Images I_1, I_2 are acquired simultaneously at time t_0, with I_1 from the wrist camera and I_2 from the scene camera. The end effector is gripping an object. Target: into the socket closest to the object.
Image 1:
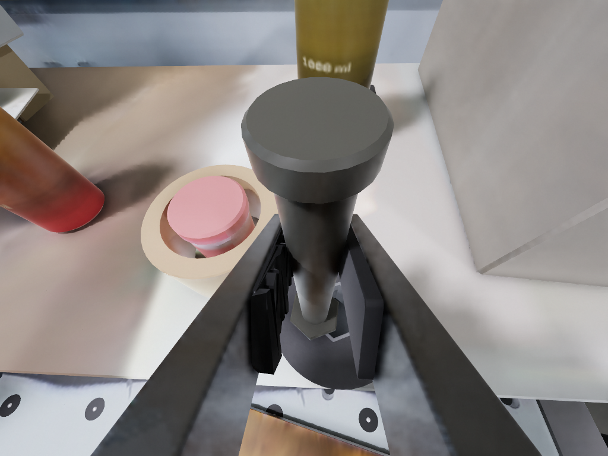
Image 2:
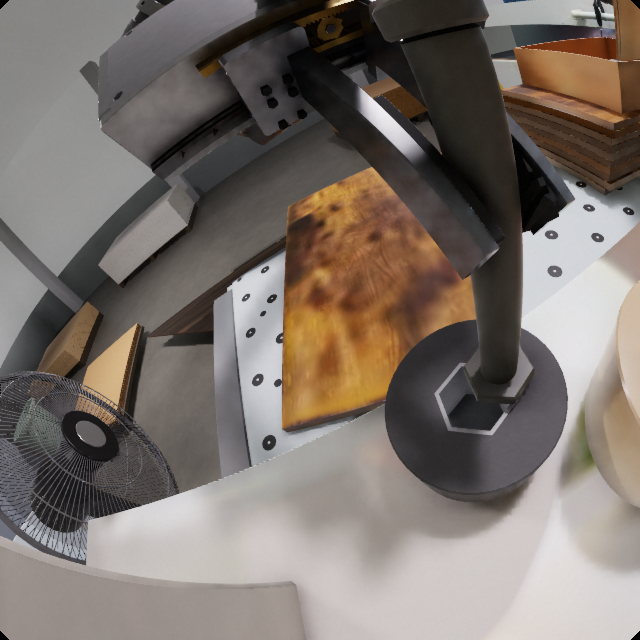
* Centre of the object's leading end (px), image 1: (314, 312)
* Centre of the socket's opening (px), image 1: (336, 309)
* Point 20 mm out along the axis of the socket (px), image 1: (339, 302)
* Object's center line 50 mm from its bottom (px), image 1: (316, 291)
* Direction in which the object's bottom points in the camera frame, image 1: [0.03, 0.53, 0.85]
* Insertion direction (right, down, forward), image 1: [0.03, 0.54, 0.84]
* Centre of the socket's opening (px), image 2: (475, 396)
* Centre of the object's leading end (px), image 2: (498, 374)
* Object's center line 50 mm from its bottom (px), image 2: (497, 304)
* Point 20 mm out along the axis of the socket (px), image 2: (474, 377)
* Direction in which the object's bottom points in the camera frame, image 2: [0.46, 0.60, 0.65]
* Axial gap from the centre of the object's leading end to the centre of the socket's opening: 1 mm
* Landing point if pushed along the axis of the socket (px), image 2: (498, 375)
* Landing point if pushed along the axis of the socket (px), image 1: (314, 313)

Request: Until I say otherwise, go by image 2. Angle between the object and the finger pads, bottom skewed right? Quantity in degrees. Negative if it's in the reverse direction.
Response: +1

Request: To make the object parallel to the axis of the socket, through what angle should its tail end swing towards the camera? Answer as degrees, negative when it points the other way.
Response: +1

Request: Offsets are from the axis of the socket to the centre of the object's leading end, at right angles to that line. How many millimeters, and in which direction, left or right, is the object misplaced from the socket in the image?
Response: 11 mm, right

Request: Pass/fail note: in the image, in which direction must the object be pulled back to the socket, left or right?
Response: Left

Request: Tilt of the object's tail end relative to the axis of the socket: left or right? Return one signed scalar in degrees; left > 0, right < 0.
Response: +1

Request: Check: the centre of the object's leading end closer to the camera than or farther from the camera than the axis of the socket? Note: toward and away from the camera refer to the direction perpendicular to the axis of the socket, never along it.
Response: Farther
